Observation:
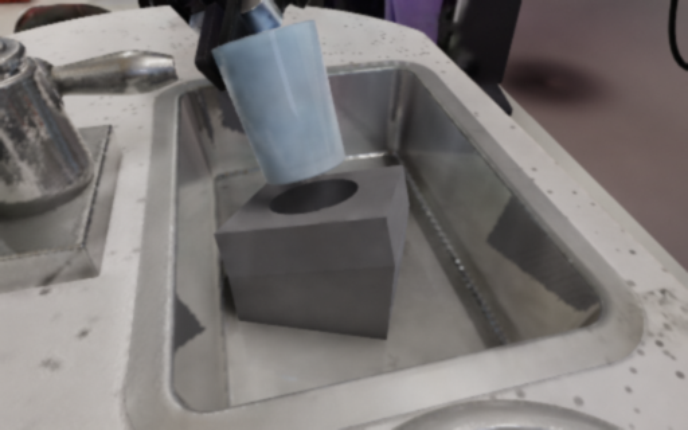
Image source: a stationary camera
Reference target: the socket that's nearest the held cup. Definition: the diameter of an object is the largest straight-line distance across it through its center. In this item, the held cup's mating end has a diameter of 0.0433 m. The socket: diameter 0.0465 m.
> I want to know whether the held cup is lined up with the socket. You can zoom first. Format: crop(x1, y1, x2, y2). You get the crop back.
crop(170, 0, 460, 290)
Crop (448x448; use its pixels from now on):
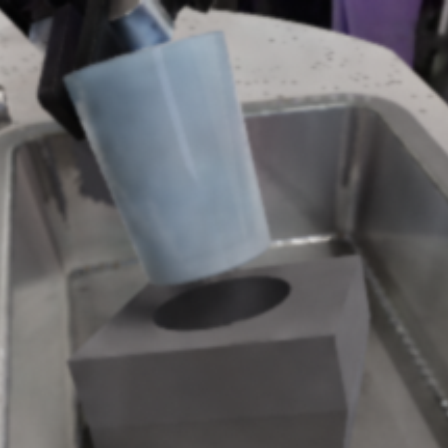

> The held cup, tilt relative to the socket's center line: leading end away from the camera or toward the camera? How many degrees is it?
toward, 2 degrees

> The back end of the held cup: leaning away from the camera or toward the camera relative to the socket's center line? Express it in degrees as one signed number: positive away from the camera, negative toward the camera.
2

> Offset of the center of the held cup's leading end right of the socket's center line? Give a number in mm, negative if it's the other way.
-0.6

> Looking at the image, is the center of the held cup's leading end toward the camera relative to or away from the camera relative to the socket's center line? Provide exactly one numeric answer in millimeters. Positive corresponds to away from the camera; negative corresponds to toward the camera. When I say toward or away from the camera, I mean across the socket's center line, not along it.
0.4

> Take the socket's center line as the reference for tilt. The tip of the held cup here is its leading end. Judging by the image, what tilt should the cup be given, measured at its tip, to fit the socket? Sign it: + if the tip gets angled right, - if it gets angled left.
-4°

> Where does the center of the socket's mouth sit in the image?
(221, 301)

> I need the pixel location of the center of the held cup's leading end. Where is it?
(209, 262)

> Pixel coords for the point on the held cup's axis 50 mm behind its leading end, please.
(160, 106)

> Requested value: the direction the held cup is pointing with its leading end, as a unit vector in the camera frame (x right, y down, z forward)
[0.27, 0.90, 0.33]

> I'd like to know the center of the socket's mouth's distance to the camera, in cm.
23.8 cm

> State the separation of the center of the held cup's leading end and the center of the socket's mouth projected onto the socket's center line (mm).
13.9 mm

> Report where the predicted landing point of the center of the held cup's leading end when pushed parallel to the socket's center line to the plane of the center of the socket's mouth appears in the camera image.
(219, 301)
